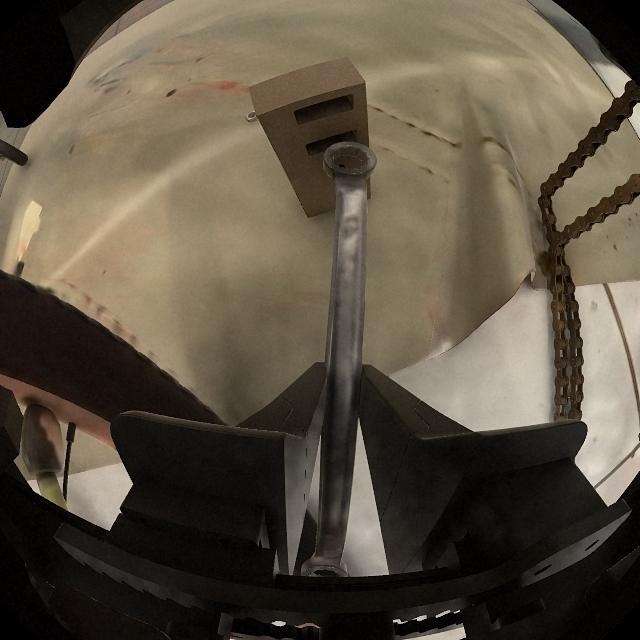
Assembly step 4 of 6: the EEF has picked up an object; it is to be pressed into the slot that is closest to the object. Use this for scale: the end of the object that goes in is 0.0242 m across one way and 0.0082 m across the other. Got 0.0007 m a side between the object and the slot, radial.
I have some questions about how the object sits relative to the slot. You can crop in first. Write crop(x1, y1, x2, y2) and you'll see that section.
crop(270, 40, 550, 320)
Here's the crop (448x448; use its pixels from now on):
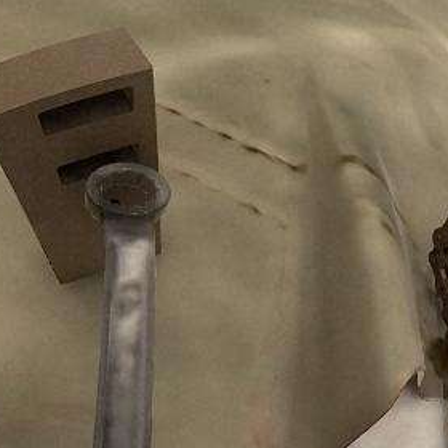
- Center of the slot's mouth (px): (99, 164)
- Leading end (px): (127, 169)
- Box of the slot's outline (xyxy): [55, 142, 140, 186]
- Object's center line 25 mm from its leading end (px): (125, 239)
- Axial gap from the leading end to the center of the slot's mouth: 5.0 mm
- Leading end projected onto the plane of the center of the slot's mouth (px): (121, 157)
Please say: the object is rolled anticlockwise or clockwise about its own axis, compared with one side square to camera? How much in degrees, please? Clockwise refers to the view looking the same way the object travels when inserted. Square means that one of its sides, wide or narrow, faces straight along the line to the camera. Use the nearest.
3° clockwise
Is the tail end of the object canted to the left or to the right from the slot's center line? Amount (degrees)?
20° left
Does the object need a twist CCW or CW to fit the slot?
It needs an 8° twist CCW.
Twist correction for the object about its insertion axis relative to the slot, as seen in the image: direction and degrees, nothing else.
counterclockwise 8°
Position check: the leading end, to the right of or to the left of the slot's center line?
Right
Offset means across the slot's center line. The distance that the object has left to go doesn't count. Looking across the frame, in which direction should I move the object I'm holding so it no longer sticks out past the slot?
To the left.
